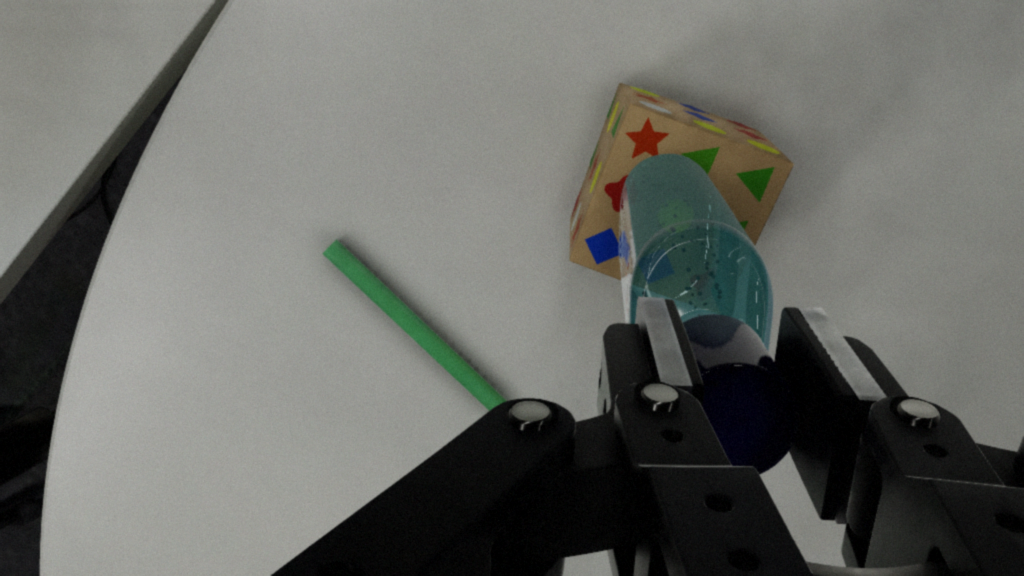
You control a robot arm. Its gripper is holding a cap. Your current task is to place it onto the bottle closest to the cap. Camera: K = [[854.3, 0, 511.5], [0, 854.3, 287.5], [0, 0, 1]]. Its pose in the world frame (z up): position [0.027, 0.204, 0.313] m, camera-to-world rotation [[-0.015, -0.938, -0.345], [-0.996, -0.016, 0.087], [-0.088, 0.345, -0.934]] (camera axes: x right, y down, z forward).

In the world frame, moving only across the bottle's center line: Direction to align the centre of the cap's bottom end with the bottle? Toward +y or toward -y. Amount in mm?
0.0 mm
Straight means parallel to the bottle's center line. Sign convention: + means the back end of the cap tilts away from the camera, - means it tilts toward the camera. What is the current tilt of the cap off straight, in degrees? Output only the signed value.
-2
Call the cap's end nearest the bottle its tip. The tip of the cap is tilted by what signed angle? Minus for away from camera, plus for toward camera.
-2°
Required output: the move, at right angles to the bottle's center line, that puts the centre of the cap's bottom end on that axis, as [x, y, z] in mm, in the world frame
[0.1, 0.0, 0.0]
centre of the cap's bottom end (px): (711, 365)
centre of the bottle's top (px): (705, 346)
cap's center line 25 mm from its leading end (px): (731, 421)
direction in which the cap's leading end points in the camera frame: [0.08, -0.31, 0.95]
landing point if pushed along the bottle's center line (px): (705, 346)
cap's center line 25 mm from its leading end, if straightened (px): (729, 425)
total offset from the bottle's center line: 0.1 mm
